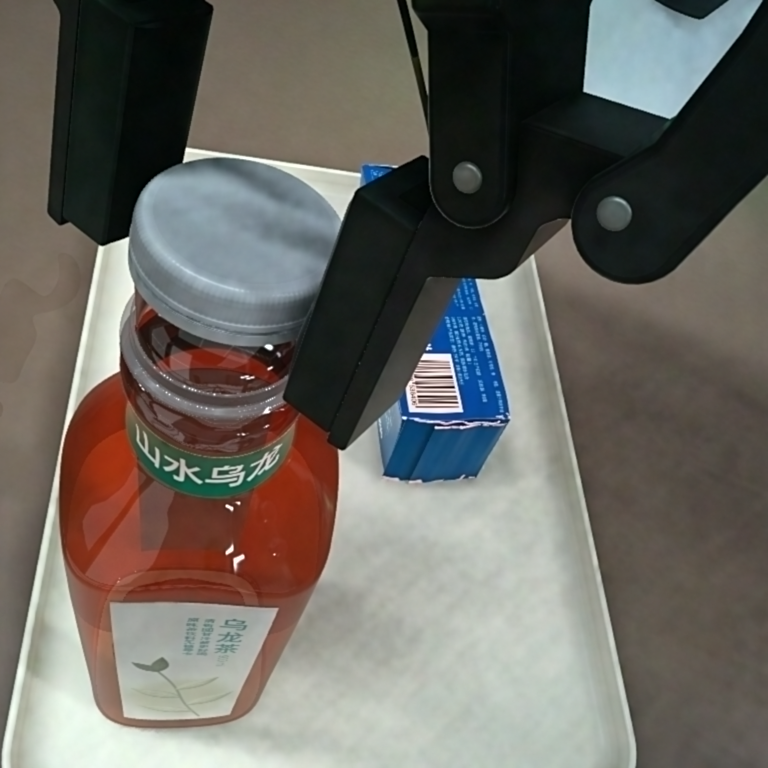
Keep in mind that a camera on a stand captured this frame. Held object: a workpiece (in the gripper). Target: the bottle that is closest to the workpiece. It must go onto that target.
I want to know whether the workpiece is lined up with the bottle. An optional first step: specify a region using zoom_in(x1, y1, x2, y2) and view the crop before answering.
zoom_in(70, 110, 410, 450)
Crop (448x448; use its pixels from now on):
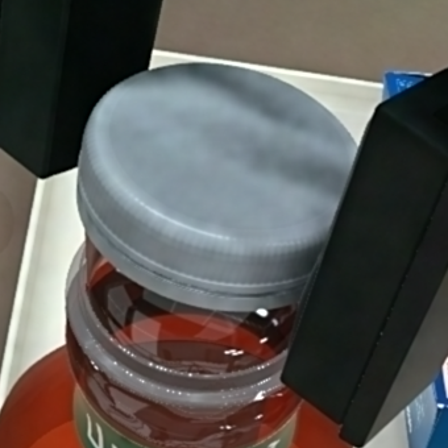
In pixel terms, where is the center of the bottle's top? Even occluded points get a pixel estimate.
[207, 237]
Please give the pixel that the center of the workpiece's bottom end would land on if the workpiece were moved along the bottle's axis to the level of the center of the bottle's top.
[217, 229]
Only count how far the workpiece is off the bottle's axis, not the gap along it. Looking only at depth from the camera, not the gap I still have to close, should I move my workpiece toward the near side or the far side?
Toward the near side.
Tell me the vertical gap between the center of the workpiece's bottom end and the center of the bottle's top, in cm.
0.50 cm
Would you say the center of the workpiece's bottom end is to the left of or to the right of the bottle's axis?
right
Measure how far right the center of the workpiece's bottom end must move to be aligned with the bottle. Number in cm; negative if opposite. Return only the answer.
-0.13
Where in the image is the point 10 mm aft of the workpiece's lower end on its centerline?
[231, 155]
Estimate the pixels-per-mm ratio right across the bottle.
6.9
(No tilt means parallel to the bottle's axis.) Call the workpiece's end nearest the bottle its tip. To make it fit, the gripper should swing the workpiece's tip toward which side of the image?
Right
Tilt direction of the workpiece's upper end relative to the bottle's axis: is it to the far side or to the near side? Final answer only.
far side
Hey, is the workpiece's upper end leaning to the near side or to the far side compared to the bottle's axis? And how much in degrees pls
far side, 5°
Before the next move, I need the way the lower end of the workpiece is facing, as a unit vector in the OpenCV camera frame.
[-0.28, 0.61, 0.74]
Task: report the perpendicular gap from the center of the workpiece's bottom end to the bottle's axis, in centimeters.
0.21 cm
